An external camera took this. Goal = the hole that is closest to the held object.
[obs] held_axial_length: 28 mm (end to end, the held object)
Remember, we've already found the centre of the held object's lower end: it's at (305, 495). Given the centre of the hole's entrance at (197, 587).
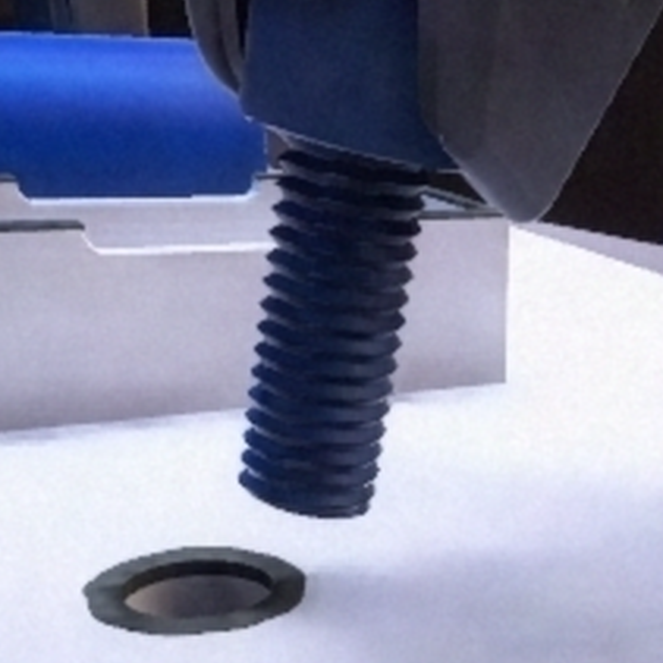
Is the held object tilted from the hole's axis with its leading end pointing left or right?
Left
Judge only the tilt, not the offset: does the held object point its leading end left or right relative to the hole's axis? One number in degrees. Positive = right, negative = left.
-11
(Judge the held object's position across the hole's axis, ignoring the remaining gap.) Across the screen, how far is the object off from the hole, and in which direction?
7 mm to the right
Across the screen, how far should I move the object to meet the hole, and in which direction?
7 mm to the left
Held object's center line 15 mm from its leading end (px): (344, 239)
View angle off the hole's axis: 67 degrees
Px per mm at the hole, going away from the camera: 6.5
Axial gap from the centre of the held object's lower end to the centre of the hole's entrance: 5 mm
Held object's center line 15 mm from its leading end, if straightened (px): (290, 232)
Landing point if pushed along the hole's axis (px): (310, 580)
